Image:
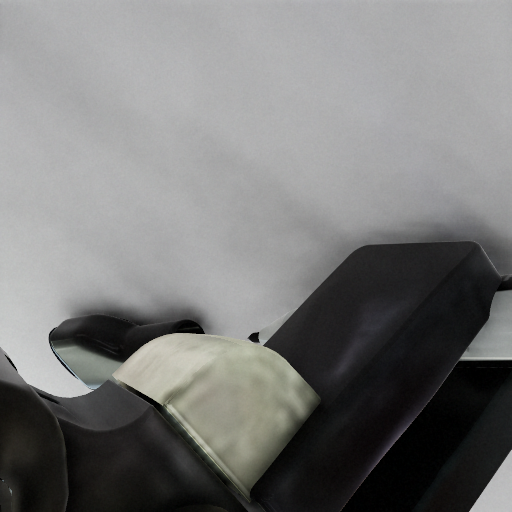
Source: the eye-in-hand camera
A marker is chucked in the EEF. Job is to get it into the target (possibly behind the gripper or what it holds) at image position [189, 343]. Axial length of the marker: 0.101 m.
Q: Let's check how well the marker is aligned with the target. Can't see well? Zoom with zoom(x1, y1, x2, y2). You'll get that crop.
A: zoom(150, 250, 350, 450)
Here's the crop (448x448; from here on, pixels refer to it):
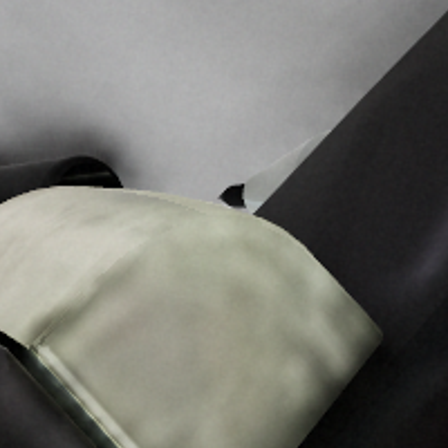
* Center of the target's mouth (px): (89, 208)
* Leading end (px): (217, 197)
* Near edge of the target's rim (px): (52, 212)
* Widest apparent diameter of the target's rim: 92 px
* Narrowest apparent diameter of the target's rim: 70 px
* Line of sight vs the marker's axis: 38°
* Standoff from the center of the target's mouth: 20.0 mm
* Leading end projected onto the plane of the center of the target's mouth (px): (60, 213)
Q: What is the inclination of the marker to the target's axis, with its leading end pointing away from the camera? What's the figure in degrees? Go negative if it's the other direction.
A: 8
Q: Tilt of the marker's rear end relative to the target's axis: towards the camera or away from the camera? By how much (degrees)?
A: 8° towards
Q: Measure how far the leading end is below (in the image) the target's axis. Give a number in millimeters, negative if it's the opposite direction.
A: 0.2
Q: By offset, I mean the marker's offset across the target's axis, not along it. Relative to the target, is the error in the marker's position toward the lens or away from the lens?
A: Toward the lens
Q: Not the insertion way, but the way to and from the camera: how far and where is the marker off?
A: 3.4 mm too close to the camera
